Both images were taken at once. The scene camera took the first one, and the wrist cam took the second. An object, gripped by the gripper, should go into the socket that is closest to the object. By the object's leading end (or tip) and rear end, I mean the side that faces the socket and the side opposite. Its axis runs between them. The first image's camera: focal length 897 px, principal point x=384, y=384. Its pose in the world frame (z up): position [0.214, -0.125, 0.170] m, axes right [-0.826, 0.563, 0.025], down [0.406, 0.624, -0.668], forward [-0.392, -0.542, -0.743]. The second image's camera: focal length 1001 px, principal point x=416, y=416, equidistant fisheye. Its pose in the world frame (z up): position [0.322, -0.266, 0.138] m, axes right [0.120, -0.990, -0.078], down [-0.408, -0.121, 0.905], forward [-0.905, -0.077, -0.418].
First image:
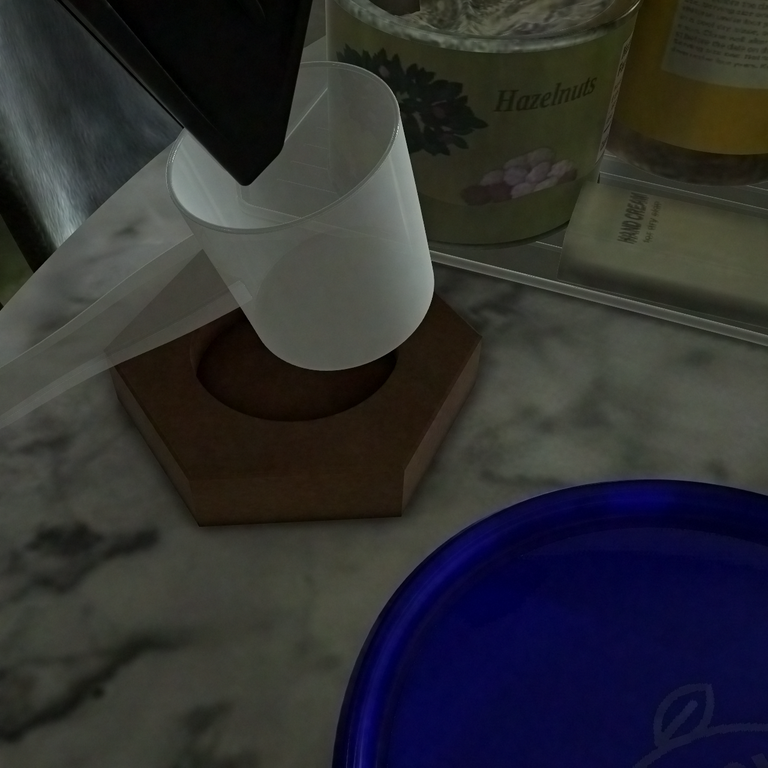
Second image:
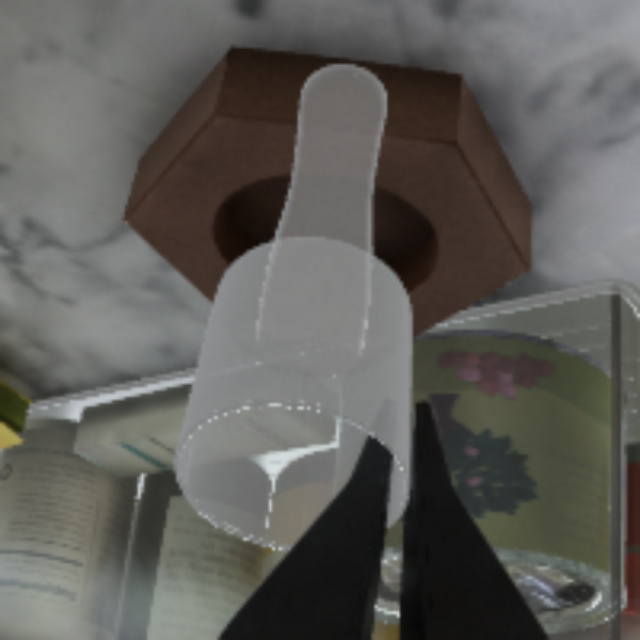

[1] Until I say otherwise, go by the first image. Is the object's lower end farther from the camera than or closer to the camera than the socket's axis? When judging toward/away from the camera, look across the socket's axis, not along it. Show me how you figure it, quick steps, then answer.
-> The first image: leading end at x=343, y=297, socket at x=295, y=341
The second image: leading end at x=313, y=308, socket at x=325, y=245
Let g be the gap along the axis, d the offset away from the first image's camera, and s the offset to the right in the first image
s ≈ 11.7 mm
In the first image it looks 9.6 mm out along the axis: 0.7 g + 0.71 d - 0.03 s = 9.6
In the second image it looks -0.4 mm across the axis (right is positive): 0.89 d - 0.46 s = -0.4
Solving: g = 8.5 mm, d = 5.6 mm
Answer: farther
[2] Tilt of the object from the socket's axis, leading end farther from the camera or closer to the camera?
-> farther
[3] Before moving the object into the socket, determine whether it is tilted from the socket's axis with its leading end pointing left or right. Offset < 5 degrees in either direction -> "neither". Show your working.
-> Leading end at x=343, y=297
30 mm back along its center line: x=308, y=207
If it were straight, that would be at x=342, y=191
The difference has a component of 34.4 px left
At about 4.79 px/mm, that's 34.4 / 4.79 = 7.2 mm
Its rear end leans asin(7.2 / 30) = 14° that way, so its leading end points right
Answer: right
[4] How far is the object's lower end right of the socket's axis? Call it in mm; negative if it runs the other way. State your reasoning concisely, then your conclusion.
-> Leading end at x=343, y=297, socket at x=295, y=341
Gap along the axis ≈ 8.5 mm
Pushed straight in, it lands at x=343, y=323
Its miss has a component of 49.0 px right
Scale that way ≈ 4.19 px/mm
Offset = 49.0 / 4.19 = 11.7 mm
Answer: 11.7
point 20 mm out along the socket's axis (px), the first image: x=291, y=277
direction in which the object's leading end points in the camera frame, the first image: [0.21, 0.54, 0.81]
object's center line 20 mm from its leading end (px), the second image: x=304, y=375
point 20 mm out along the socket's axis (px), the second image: x=313, y=325
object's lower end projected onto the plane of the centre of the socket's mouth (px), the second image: x=318, y=276
